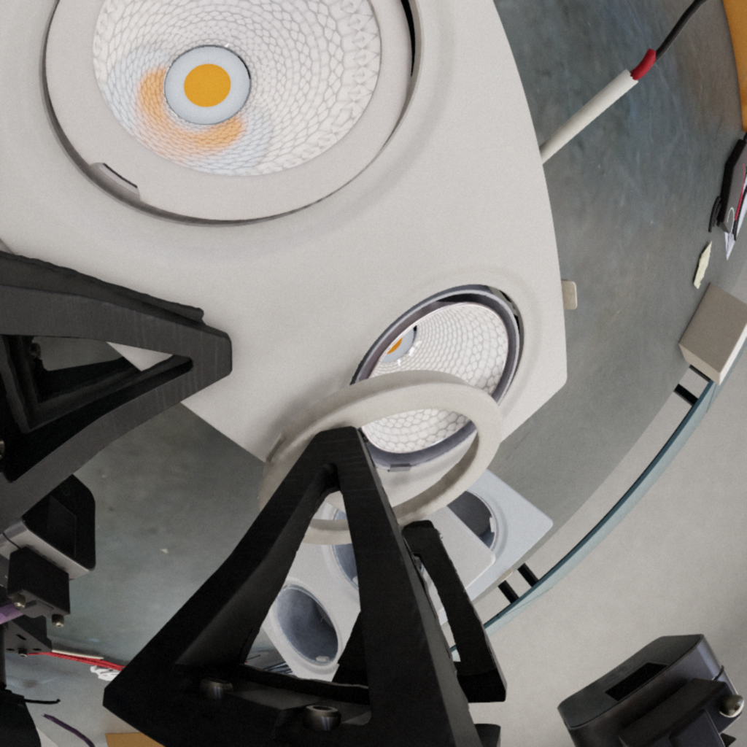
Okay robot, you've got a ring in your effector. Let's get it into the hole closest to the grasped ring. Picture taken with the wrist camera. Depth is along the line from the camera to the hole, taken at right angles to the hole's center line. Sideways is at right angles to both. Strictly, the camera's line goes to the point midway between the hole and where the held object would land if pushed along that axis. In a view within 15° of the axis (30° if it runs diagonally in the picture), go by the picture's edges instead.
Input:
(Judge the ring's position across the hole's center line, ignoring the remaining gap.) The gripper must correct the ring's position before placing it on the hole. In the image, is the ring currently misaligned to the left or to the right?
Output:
To the left
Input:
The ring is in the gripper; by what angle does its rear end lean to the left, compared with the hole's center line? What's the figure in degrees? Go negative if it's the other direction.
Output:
9
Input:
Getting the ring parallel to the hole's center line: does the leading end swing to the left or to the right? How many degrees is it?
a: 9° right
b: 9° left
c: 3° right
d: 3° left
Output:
b
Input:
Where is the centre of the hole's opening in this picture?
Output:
[449, 392]
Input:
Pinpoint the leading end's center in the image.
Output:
[380, 460]
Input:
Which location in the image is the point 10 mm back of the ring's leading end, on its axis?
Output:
[390, 483]
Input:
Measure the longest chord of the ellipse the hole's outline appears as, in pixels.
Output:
262
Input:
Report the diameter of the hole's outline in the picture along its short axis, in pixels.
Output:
158
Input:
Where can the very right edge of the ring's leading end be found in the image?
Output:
[481, 394]
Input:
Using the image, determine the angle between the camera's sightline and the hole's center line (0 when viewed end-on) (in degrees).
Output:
55
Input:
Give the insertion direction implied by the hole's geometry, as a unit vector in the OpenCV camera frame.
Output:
[-0.45, -0.54, 0.71]
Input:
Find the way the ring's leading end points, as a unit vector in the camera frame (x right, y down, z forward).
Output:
[-0.33, -0.63, 0.70]
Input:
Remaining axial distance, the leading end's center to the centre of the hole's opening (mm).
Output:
13 mm
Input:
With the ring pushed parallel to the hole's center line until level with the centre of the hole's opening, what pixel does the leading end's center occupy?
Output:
[363, 436]
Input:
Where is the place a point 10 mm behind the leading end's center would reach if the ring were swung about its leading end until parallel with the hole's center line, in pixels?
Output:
[394, 481]
